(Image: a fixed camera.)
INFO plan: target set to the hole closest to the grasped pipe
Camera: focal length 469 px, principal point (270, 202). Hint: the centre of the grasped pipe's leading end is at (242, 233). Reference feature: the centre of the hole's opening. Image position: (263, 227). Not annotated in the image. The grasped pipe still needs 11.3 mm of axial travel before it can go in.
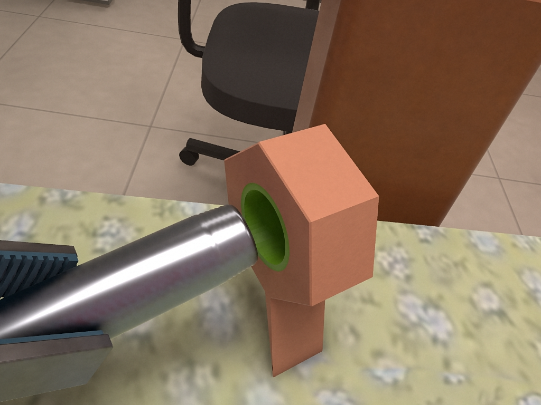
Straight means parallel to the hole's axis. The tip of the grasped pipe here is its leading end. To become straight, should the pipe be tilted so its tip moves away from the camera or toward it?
It should be tilted so its tip moves away from the camera.

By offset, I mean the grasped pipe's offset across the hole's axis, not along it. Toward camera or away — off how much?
1.7 mm toward the camera.

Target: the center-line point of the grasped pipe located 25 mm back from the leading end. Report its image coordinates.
(191, 257)

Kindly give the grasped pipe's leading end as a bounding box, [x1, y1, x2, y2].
[227, 203, 258, 263]

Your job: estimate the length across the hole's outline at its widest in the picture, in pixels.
79

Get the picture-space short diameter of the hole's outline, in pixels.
33

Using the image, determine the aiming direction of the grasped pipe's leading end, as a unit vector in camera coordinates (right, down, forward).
[0.86, -0.39, 0.32]

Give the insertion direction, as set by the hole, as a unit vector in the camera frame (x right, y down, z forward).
[0.85, -0.29, 0.44]

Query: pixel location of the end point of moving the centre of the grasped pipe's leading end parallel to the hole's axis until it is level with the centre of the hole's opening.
(264, 225)

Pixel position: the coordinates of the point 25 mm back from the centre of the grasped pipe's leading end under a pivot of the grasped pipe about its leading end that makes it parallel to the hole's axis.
(191, 252)

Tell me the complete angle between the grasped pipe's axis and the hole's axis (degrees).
9
